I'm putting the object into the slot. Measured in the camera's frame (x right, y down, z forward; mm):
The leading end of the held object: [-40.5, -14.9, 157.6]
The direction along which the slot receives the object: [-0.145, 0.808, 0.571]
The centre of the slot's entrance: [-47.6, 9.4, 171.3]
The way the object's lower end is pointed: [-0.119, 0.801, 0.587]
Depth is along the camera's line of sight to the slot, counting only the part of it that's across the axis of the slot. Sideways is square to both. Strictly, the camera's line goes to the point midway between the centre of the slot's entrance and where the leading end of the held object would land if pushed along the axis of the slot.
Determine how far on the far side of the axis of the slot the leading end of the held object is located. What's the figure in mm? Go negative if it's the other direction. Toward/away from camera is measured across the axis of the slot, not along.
2.1

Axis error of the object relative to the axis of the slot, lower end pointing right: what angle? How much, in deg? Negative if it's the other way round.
2

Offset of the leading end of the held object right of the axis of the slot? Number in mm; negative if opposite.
3.6

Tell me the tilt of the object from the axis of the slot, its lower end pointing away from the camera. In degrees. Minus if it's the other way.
1
